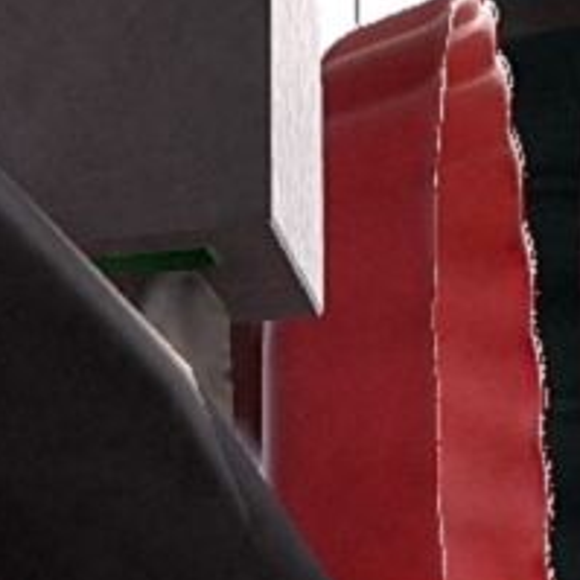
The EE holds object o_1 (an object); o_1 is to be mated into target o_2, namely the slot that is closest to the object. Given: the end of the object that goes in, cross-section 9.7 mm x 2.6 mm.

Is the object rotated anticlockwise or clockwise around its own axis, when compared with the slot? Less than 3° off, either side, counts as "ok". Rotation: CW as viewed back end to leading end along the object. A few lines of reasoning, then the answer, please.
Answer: Across its leading end, its midline runs from (127, 273) to (212, 272)
Matched to the slot, that would run from (128, 275) to (211, 270)
So it's rolled about 13° clockwise
=> clockwise
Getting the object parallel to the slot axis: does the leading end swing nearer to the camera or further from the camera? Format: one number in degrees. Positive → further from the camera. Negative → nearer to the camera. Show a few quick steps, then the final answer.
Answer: If it were straight, the object would be seen about 71° from end-on
It's seen about 79° from end-on
Its back end leans 79 - 71 = 8° further from the camera, so its leading end points nearer to the camera
=> 8
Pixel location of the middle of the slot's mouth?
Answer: (139, 262)
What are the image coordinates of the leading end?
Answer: (169, 273)
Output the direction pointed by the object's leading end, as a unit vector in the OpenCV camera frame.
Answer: [-0.01, -1.00, 0.02]
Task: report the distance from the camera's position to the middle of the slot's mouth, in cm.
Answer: 18.1 cm
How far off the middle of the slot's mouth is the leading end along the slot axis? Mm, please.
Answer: 0.3 mm
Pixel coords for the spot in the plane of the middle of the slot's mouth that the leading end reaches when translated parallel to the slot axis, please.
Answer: (169, 268)
